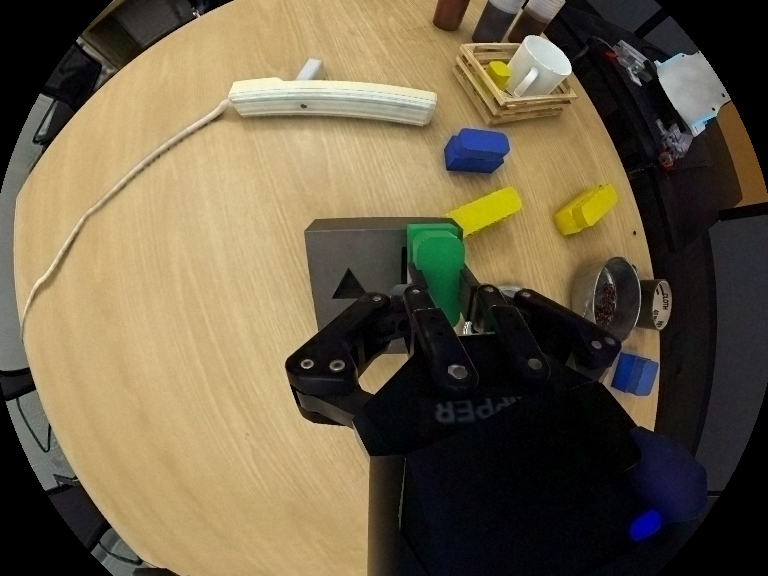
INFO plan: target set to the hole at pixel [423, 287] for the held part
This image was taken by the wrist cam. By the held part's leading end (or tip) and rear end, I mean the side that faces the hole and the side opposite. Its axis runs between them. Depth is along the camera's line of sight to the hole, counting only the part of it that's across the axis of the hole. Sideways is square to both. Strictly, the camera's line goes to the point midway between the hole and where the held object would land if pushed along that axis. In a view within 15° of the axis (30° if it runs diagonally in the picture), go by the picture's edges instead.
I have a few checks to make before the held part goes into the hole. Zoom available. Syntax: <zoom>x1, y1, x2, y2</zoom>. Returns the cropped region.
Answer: <zoom>320, 160, 530, 370</zoom>
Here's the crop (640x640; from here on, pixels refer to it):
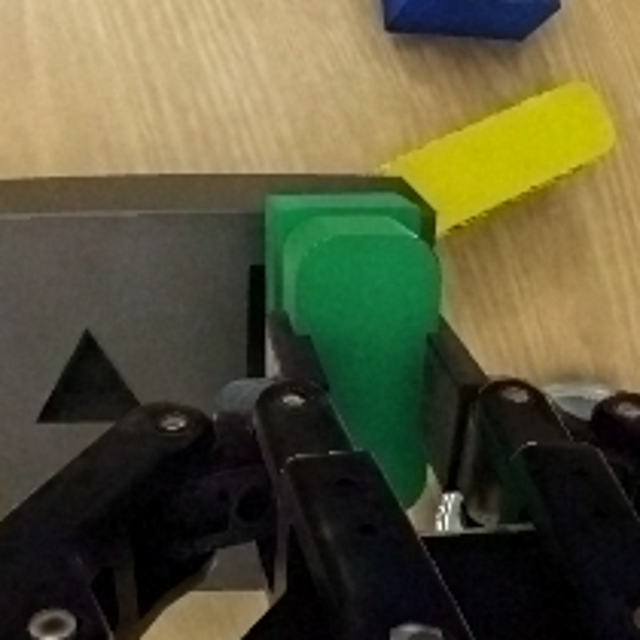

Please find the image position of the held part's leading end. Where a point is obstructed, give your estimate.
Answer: (332, 326)

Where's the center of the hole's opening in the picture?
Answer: (315, 389)

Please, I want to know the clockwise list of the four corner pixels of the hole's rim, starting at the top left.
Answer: (248, 263), (396, 264), (370, 496), (243, 499)

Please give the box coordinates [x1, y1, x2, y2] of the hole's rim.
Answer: [243, 263, 396, 499]

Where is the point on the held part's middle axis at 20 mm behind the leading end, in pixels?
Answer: (348, 354)

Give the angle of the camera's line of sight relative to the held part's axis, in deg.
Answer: 20

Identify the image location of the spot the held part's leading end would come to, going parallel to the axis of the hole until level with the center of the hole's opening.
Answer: (328, 316)

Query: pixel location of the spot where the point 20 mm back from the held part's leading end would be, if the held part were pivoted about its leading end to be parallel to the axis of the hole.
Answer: (347, 363)

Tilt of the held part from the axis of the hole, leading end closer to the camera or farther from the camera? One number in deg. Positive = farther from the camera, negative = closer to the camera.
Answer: 5

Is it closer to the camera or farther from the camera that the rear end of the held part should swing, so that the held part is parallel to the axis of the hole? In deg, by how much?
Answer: 5 deg farther

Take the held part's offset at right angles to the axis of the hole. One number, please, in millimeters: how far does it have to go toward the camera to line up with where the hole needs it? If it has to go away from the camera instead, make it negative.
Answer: -18.0 mm

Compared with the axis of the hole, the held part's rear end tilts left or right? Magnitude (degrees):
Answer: 2 deg right

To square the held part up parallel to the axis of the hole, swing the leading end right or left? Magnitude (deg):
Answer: 2 deg right

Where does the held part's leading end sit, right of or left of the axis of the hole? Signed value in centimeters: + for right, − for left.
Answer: 0.88
